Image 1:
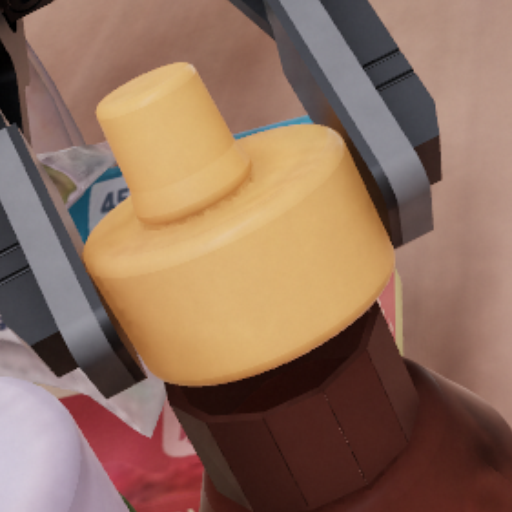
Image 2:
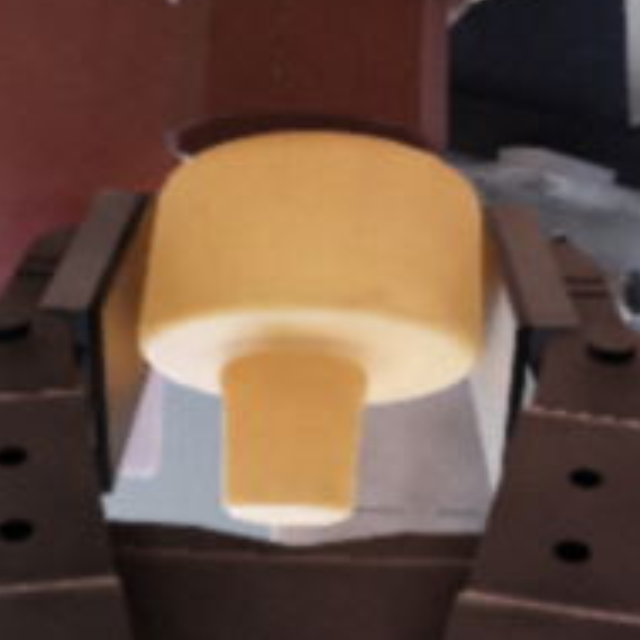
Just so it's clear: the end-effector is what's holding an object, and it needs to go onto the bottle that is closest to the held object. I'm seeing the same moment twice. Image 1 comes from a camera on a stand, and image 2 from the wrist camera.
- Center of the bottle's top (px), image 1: (267, 338)
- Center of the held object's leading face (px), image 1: (272, 311)
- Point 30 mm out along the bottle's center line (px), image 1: (189, 178)
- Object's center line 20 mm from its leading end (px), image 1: (214, 193)
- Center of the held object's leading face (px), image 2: (320, 201)
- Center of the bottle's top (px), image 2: (304, 151)
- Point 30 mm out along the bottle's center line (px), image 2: (293, 393)
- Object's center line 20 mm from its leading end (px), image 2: (315, 354)
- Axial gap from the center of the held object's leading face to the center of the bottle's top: 5.7 mm
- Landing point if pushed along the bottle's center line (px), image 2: (322, 157)
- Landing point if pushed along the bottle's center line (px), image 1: (286, 340)
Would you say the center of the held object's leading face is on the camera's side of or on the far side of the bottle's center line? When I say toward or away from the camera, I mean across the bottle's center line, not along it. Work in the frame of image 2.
Far side
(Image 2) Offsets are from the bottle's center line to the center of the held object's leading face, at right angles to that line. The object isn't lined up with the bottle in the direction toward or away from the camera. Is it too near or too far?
Too far
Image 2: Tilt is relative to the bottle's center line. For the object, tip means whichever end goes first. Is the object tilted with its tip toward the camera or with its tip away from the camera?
It's tilted 12° with its tip away from the camera.
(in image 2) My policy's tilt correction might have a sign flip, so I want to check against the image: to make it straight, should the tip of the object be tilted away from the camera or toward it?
The tip should be tilted toward the camera.
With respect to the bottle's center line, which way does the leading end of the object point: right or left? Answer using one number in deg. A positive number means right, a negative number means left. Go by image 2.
0
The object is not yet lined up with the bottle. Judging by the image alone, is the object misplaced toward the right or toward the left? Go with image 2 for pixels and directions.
Toward the right
